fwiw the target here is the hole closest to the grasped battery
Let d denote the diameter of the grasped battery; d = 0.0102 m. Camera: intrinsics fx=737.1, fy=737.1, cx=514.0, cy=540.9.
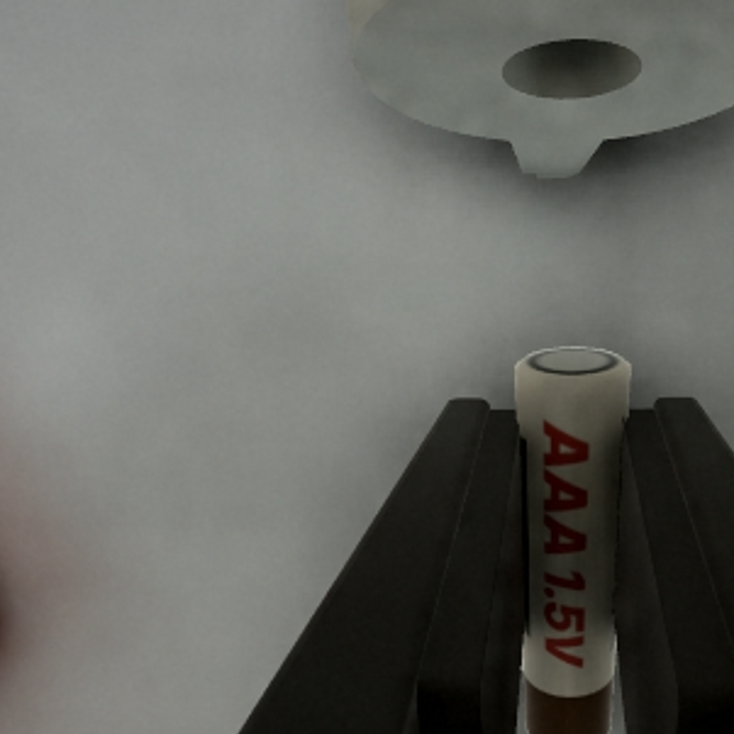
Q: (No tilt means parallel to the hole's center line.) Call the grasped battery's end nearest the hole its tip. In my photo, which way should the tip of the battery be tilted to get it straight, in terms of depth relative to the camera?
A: Away from the camera
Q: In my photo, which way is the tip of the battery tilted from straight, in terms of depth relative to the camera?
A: Toward the camera
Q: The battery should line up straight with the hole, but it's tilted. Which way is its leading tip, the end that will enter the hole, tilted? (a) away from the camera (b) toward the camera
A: b
